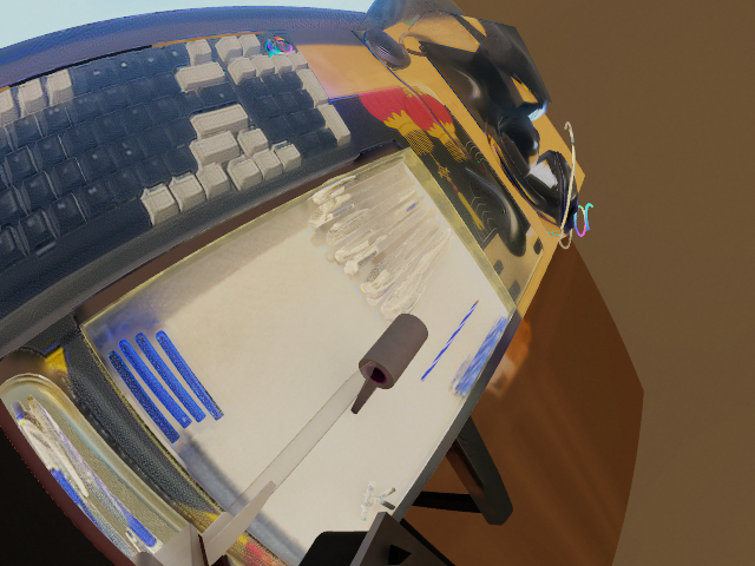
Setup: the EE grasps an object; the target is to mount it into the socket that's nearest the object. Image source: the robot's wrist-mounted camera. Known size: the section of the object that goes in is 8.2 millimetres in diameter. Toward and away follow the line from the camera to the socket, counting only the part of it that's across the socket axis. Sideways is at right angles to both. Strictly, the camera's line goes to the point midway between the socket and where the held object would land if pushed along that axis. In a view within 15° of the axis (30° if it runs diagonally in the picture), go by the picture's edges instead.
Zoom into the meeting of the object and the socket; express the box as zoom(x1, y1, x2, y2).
zoom(300, 290, 420, 410)
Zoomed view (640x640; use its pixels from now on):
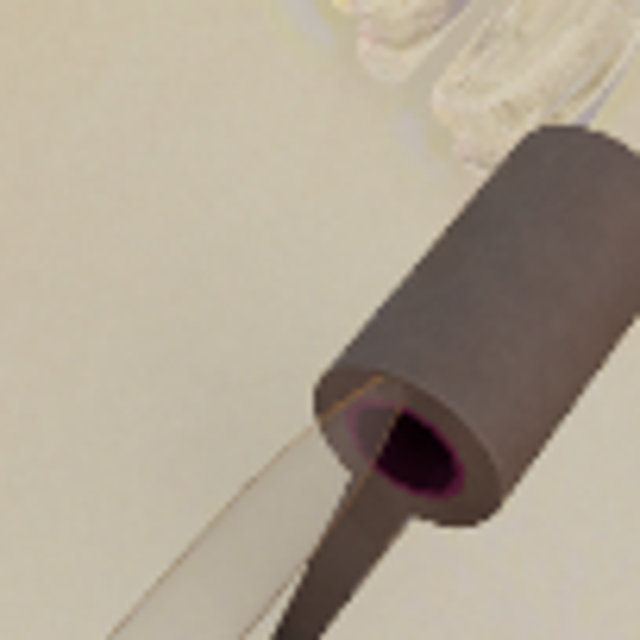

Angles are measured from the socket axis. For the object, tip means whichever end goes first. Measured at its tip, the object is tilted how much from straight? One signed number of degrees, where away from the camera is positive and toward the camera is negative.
+4°

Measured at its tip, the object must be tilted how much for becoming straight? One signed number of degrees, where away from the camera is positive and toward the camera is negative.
-4°

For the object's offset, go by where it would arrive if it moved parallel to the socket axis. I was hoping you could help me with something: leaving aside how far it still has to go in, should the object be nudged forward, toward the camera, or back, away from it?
back

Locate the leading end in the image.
(390, 390)

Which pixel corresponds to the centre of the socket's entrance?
(405, 449)

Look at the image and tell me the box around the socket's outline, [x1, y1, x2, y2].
[355, 405, 455, 492]

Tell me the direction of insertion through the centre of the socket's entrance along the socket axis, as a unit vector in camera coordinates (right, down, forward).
[0.52, -0.53, 0.67]

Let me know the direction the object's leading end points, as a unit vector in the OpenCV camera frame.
[0.51, -0.47, 0.72]

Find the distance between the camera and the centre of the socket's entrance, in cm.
19.9 cm

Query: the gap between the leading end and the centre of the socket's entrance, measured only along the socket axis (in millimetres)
2 mm

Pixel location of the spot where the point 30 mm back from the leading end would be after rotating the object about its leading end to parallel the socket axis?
(205, 615)

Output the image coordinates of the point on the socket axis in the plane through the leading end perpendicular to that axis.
(394, 462)

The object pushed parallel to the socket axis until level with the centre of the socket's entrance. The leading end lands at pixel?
(400, 377)

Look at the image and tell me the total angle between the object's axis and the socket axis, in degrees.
4°
